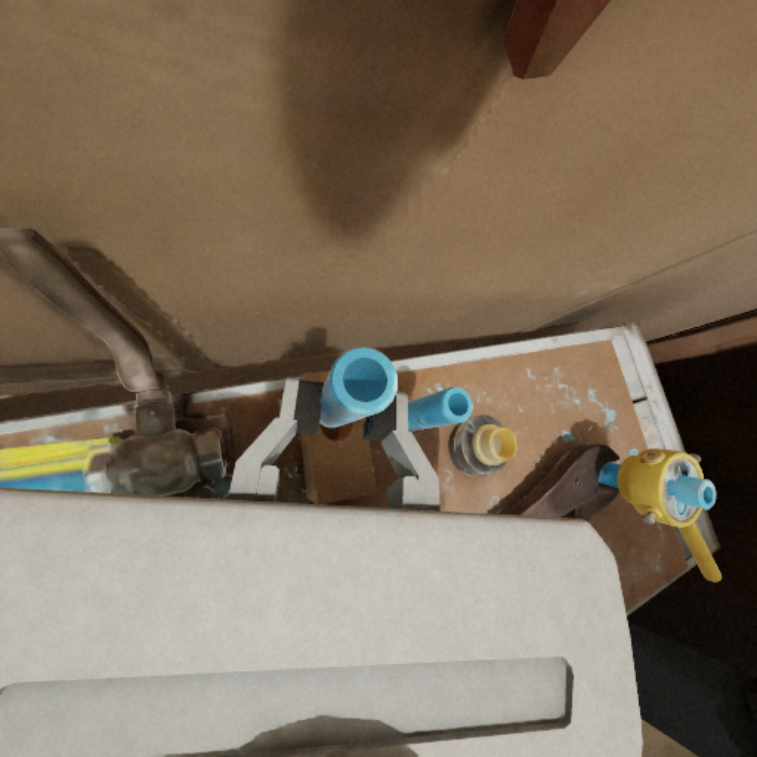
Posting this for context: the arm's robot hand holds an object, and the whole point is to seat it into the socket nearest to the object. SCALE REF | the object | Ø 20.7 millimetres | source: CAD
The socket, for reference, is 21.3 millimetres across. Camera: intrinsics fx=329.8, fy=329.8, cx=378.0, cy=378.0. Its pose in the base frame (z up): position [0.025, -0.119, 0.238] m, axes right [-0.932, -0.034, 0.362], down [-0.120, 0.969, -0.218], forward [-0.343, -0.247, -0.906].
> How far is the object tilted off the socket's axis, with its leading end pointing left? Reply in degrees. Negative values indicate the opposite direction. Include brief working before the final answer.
Leading end at (332, 409)
50 mm back along its center line: (343, 399)
If it were straight, that would be at (359, 394)
The difference has a component of 14.9 px left
At about 2.22 px/mm, that's 14.9 / 2.22 = 6.7 mm
Its rear end leans asin(6.7 / 50) = 8° that way, so its leading end points right
So: -8

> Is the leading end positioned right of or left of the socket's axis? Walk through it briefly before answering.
Leading end at (332, 409), socket at (336, 423)
Gap along the axis ≈ 23.5 mm
Pushed straight in, it lands at (323, 414)
Its miss has a component of 13.5 px left
Scale that way ≈ 1.53 px/mm
Offset = 13.5 / 1.53 = 8.8 mm
So: left

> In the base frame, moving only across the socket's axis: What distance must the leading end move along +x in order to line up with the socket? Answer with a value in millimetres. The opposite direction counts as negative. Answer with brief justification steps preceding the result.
Move right ≈ 8.8 mm, along [-1.00, -0.04, 0.00]
Move down in the image ≈ 5.6 mm, along [-0.04, 1.00, 0.00]
x: 8.8 × -1.0 + 5.6 × -0.04 = -9.0 mm
So: -9.0

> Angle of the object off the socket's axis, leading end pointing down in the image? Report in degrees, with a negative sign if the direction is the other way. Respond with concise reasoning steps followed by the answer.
Leading end at (332, 409)
50 mm back along its center line: (343, 399)
If it were straight, that would be at (359, 394)
The difference has a component of 5.5 px down in the image
At about 2.27 px/mm, that's 5.5 / 2.27 = 2.4 mm
Its rear end leans asin(2.4 / 50) = 3° that way, so its leading end points up in the image
So: -3

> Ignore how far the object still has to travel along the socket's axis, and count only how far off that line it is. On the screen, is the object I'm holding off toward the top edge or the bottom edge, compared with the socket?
top

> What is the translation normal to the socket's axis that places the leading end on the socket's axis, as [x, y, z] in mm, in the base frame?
[-9.0, 5.3, 0.0]

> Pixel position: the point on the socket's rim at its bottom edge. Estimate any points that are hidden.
(336, 440)

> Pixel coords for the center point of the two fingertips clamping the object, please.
(346, 388)

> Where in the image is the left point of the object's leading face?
(314, 408)

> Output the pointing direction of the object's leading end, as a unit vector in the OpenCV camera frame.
[-0.23, 0.18, 0.96]

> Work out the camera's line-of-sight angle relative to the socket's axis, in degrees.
15
